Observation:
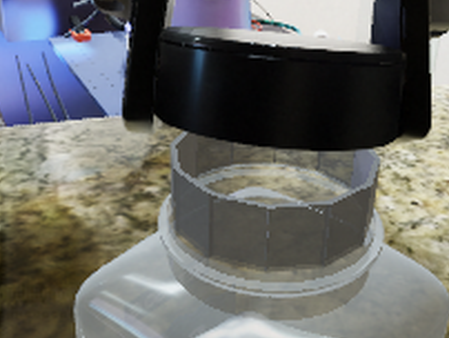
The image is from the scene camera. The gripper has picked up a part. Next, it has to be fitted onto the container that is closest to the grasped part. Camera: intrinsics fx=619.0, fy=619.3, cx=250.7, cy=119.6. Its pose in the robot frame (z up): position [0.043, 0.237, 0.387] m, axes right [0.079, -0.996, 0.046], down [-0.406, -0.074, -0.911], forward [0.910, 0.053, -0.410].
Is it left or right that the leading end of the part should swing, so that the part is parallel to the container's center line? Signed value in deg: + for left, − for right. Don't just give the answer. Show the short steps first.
Leading end at [274, 121]
10 mm back along its center line: [279, 78]
If it were straight, that would be at [277, 81]
The difference has a component of 1.5 px right
At about 4.44 px/mm, that's 1.5 / 4.44 = 0.3 mm
Its tail end leans asin(0.3 / 10) = 2° that way, so its leading end points left
Answer: -2
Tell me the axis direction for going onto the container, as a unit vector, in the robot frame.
[0.00, 0.00, -1.00]
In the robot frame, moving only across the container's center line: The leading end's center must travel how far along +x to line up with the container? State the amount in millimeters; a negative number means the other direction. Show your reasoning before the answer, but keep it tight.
Move right ≈ 0.4 mm, along [0.01, -1.00, 0.00]
Move farther from the camera ≈ 0.2 mm, along [1.00, 0.01, 0.00]
x: 0.4 × 0.01 + 0.2 × 1.0 = 0.2 mm
Answer: 0.2
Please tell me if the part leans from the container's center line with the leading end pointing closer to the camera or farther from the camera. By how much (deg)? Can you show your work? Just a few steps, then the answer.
If it were straight, the part would be seen about 66° from end-on
It's seen about 79° from end-on
Its tail end leans 79 - 66 = 13° farther from the camera, so its leading end points closer to the camera
Answer: 13° closer
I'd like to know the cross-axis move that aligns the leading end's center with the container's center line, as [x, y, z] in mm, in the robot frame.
[0.2, -0.4, 0.0]
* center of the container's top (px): [274, 151]
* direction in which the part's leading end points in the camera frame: [-0.09, 0.98, 0.18]
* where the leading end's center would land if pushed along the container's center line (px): [272, 151]
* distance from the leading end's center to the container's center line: 0.5 mm
